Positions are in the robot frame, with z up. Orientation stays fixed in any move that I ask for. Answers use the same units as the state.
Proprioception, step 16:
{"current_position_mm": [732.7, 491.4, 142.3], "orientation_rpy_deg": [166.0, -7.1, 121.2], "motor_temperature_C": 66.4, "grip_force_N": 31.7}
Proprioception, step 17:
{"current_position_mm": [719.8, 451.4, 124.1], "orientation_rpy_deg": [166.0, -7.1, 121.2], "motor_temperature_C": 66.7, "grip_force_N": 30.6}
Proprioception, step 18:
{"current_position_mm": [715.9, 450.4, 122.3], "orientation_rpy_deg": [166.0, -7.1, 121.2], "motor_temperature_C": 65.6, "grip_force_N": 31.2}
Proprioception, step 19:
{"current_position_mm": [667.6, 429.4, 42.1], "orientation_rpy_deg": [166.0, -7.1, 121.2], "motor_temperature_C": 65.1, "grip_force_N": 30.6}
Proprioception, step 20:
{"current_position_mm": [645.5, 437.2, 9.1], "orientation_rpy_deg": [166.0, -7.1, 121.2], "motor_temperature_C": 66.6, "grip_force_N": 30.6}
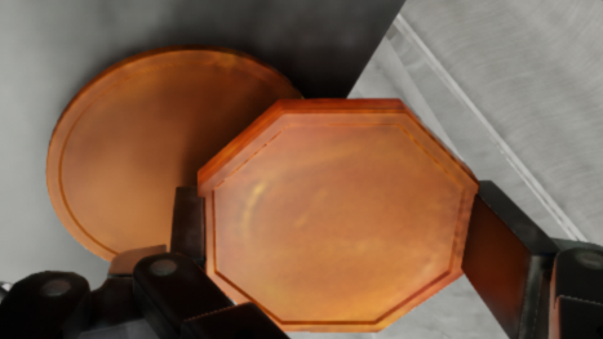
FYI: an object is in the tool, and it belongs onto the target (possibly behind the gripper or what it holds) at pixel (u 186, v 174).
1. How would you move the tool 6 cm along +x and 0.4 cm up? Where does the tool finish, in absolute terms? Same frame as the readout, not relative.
[705.5, 437.2, 13.1]
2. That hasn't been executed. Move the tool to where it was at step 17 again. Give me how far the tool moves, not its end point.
[74.3, 14.2, 115.0]
